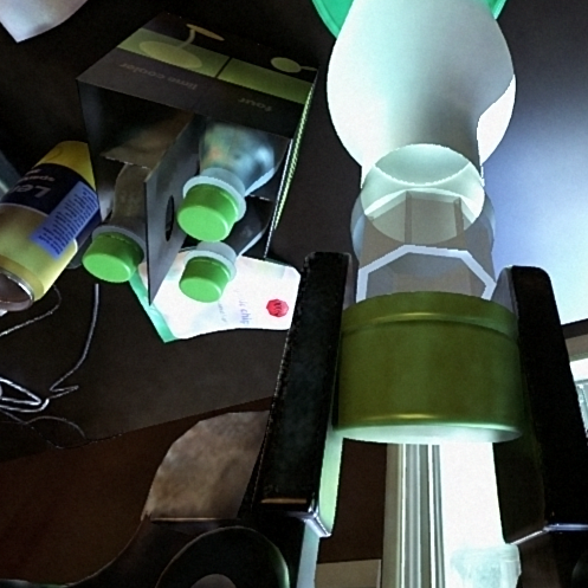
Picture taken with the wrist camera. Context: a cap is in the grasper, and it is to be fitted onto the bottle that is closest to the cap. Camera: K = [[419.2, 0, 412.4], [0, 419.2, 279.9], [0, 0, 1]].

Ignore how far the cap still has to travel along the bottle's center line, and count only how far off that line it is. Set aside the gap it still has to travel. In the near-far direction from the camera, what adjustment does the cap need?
Move it nearer the camera.
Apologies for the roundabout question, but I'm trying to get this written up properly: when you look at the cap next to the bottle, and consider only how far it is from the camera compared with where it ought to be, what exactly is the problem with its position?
It's too far from the camera
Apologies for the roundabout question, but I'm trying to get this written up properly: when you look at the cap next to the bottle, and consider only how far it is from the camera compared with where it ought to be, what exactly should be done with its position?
Move it closer to the camera
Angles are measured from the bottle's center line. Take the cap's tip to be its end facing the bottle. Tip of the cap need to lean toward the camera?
No
